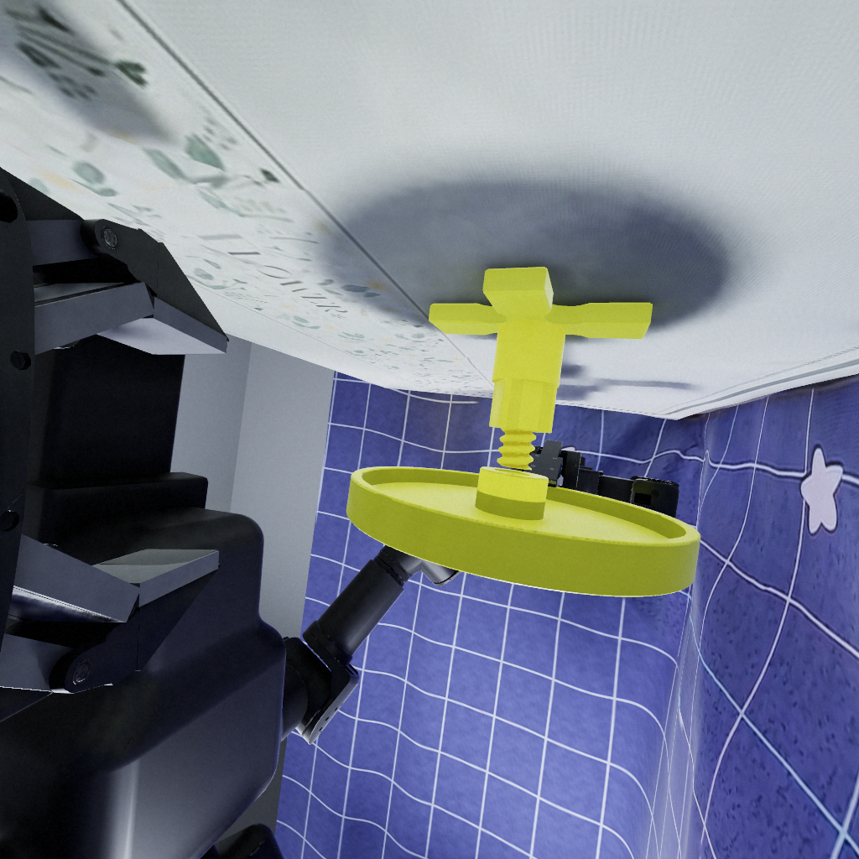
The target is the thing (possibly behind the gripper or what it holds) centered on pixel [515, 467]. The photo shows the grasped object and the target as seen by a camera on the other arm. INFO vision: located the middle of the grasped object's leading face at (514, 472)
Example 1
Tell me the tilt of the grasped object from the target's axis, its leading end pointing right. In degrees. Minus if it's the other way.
1

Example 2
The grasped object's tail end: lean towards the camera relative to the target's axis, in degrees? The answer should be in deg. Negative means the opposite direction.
0

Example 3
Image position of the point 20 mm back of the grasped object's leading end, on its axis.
(509, 504)

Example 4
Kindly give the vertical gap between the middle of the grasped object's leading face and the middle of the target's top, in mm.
2.8

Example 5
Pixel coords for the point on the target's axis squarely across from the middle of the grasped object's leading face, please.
(515, 471)

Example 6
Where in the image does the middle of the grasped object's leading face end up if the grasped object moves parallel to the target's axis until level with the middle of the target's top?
(514, 467)

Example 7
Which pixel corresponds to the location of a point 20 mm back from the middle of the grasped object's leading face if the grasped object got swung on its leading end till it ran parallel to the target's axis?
(509, 504)
